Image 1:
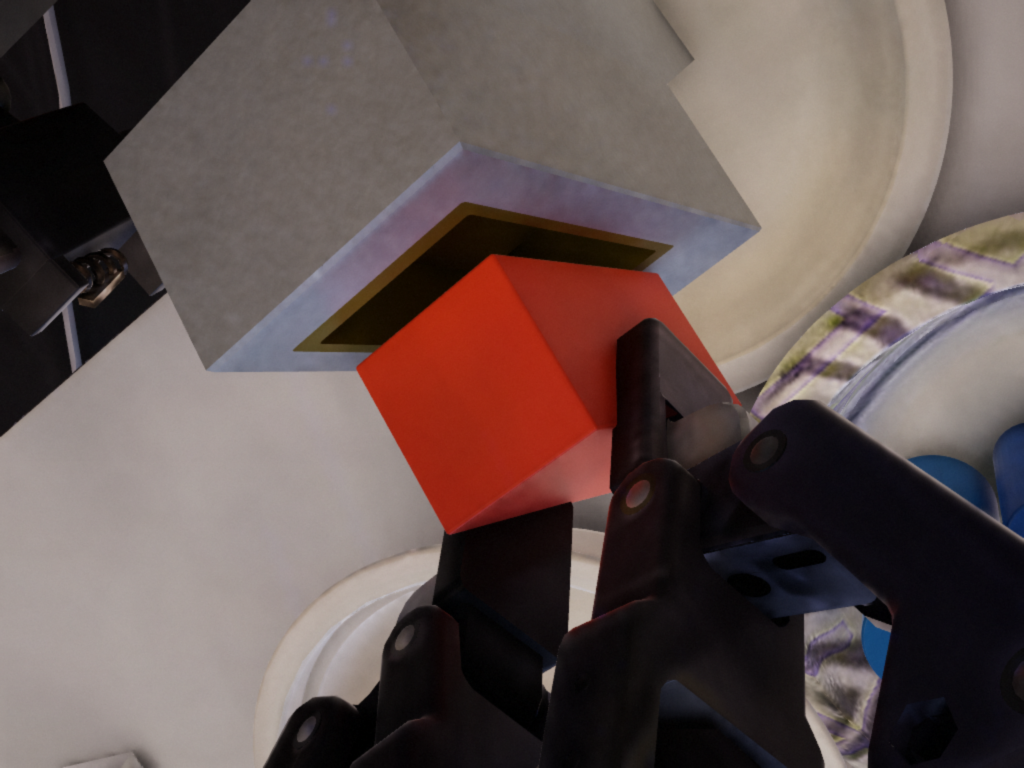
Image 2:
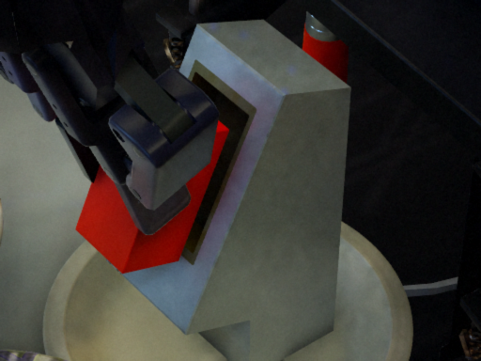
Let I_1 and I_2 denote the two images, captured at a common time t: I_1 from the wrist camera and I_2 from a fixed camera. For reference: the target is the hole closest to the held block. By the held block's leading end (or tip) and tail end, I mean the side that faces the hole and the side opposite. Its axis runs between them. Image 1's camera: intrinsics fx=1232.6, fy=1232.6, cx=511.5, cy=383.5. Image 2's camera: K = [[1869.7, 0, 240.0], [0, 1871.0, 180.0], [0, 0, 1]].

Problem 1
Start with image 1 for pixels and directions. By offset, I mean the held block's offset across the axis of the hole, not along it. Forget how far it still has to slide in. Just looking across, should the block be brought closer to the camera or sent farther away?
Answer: closer
